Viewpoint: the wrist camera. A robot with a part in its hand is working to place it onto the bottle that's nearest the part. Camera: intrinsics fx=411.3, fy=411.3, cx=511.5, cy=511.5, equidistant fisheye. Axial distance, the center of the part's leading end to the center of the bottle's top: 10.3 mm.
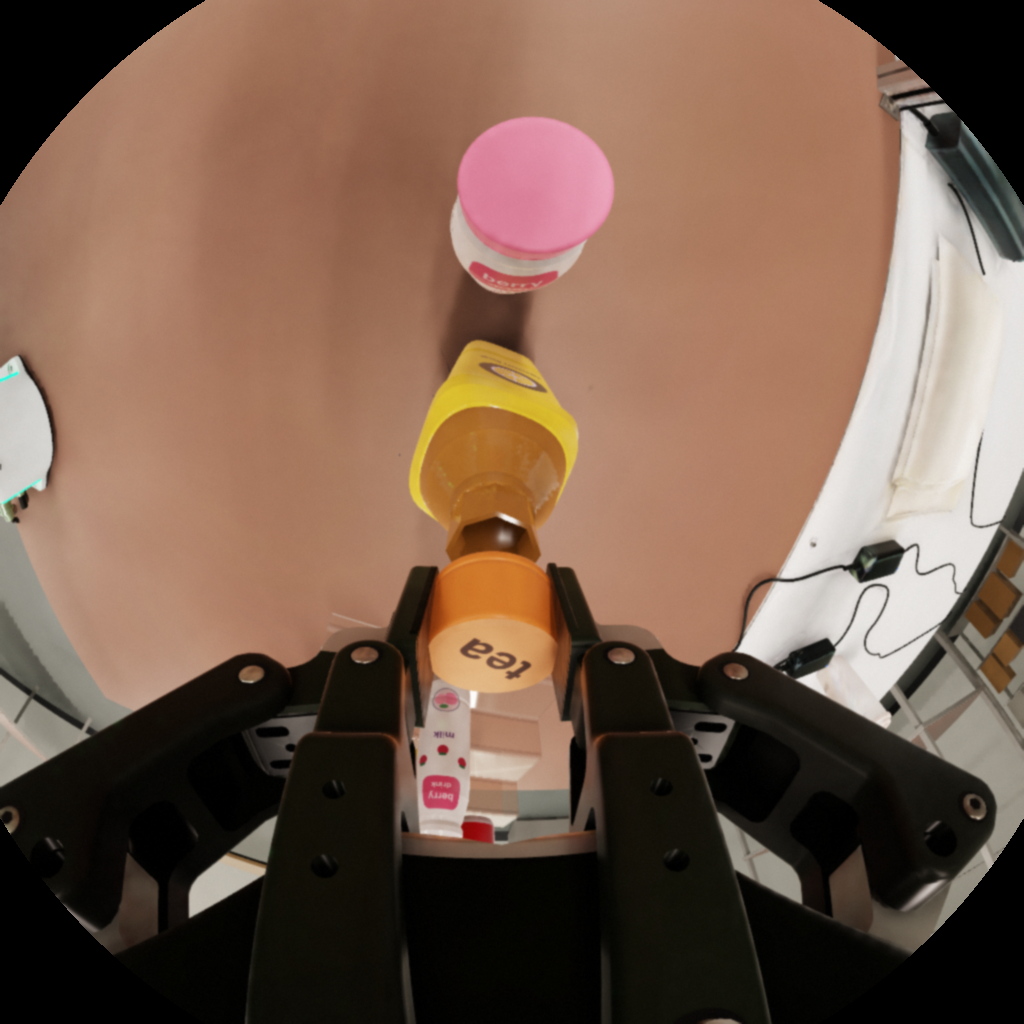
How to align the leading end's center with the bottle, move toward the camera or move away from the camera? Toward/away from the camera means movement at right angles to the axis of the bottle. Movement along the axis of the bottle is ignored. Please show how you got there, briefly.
Leading end at [492, 594], bottle at [493, 552]
Gap along the axis ≈ 10.3 mm
Pushed straight on, it lands at [492, 569]
Its miss has a component of 16.8 px away from the camera
Scale that way ≈ 2.92 px/mm
Offset = 16.8 / 2.92 = 5.8 mm
Answer: toward

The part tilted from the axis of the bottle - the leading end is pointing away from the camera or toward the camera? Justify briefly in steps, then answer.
If it were straight, the part would be seen about 41° from end-on
It's seen about 47° from end-on
Its tail end leans 47 - 41 = 6° away from the camera, so its leading end points toward the camera
Answer: toward

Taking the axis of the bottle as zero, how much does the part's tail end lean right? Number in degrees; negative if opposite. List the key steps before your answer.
Leading end at [492, 594]
20 mm back along its center line: [493, 658]
If it were straight, that would be at [493, 652]
The difference has a component of 0.8 px left
At about 4.48 px/mm, that's 0.8 / 4.48 = 0.2 mm
Its tail end leans asin(0.2 / 20) = 1° that way, so its leading end points right
Answer: -1
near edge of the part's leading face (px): [491, 548]
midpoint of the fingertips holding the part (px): [492, 599]
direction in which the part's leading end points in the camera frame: [-0.04, -0.58, 0.81]
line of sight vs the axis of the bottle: 35°
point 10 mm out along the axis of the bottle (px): [494, 575]
